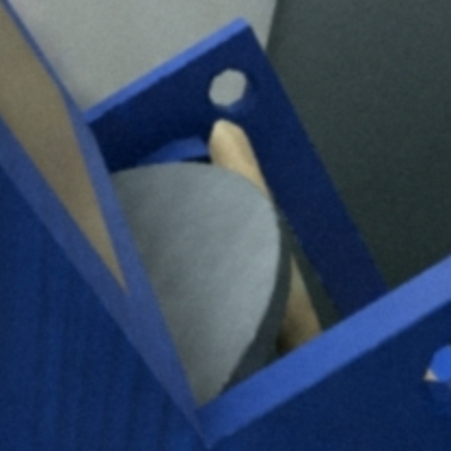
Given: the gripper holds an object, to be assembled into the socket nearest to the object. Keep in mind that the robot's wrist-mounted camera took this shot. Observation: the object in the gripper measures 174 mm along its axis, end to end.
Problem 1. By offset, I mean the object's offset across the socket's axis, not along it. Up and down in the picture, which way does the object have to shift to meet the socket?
Up

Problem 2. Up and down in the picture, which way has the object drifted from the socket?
Down

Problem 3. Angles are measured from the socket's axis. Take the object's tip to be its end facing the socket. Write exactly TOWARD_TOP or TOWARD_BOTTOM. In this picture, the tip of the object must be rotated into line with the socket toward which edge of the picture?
TOWARD_BOTTOM

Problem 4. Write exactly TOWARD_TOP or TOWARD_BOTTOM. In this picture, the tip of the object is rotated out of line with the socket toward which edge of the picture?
TOWARD_TOP

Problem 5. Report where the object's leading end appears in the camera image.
(221, 126)

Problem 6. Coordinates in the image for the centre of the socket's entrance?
(232, 92)

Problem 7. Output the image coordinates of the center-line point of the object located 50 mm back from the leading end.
(282, 292)

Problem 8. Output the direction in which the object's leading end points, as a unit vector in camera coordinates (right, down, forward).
[-0.25, -0.69, 0.68]

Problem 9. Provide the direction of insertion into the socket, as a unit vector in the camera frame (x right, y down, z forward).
[-0.28, -0.46, 0.85]

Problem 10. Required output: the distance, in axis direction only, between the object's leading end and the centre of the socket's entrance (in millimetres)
15.9 mm

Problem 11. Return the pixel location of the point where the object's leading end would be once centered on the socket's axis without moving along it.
(250, 115)

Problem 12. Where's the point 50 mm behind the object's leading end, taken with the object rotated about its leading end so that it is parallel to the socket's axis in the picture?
(292, 223)

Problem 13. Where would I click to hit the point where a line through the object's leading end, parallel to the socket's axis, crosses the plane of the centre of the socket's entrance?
(205, 103)
